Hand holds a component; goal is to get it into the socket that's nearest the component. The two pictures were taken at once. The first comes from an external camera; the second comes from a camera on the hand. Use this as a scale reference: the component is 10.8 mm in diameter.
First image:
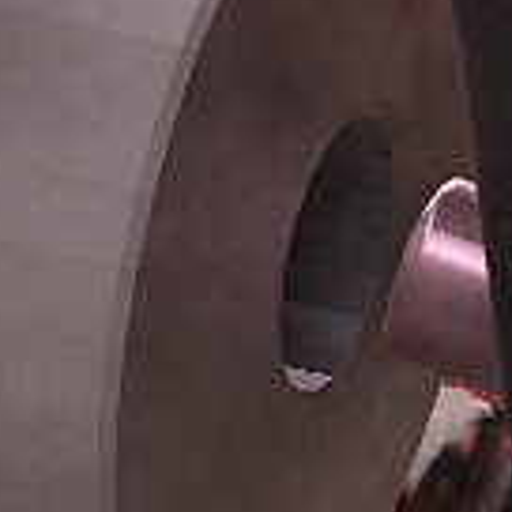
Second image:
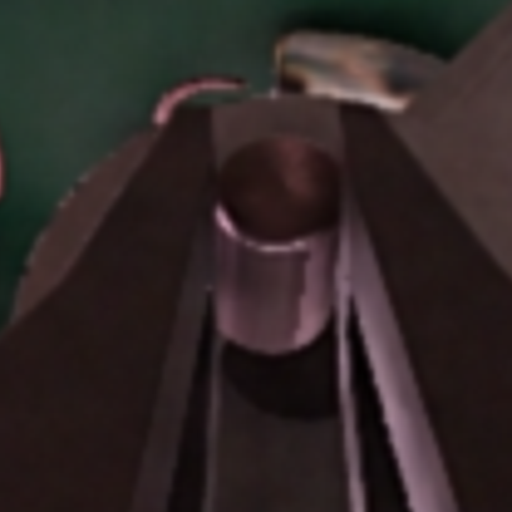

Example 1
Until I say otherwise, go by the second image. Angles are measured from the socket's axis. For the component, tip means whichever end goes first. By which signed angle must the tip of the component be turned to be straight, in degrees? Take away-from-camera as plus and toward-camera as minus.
+9°

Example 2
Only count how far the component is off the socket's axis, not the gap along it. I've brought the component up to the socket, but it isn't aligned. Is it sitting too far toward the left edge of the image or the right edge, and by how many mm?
The left edge, 3.6 mm

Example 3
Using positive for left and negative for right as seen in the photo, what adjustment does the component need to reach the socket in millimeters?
-3.6 mm

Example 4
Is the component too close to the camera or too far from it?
Too far

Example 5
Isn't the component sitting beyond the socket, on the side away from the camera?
Yes
